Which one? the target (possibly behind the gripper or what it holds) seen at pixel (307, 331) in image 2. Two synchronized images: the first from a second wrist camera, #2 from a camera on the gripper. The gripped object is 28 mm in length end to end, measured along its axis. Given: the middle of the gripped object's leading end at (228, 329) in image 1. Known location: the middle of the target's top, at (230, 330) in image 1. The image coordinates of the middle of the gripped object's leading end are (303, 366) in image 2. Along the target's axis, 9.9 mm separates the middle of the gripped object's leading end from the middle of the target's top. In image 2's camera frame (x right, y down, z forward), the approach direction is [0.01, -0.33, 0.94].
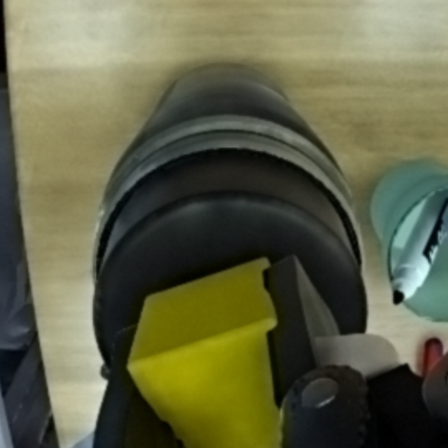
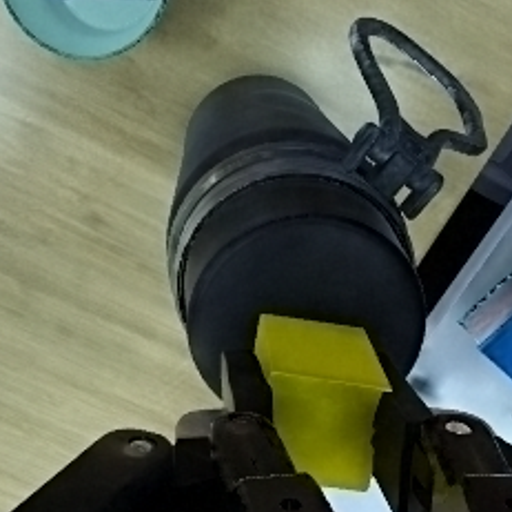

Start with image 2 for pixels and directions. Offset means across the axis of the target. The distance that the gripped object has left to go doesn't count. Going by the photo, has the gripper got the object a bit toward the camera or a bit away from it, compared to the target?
A bit away from the camera, 4.1 mm.

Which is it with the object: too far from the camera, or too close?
Too far from the camera, 4.1 mm.

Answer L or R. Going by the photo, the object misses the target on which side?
L

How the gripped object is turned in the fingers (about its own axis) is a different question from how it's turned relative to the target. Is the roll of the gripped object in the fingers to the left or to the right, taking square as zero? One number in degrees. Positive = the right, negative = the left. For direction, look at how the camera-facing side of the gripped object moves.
6

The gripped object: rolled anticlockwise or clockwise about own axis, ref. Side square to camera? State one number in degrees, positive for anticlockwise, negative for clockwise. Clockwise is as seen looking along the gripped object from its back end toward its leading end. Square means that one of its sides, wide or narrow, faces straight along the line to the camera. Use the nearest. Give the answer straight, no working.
-22

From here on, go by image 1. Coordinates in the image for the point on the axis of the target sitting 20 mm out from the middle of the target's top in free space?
(232, 377)

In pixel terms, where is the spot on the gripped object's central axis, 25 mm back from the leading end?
(230, 396)

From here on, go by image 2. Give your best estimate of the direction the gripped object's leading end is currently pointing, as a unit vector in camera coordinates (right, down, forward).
[0.02, -0.34, 0.94]

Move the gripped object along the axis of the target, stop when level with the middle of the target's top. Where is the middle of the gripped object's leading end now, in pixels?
(298, 348)

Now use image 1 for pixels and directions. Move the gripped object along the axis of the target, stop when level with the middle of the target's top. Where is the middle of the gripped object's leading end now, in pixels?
(228, 309)

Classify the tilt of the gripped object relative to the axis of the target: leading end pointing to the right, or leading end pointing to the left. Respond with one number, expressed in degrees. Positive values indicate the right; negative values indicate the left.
0

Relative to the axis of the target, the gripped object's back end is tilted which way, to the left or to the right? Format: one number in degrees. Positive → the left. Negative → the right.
0
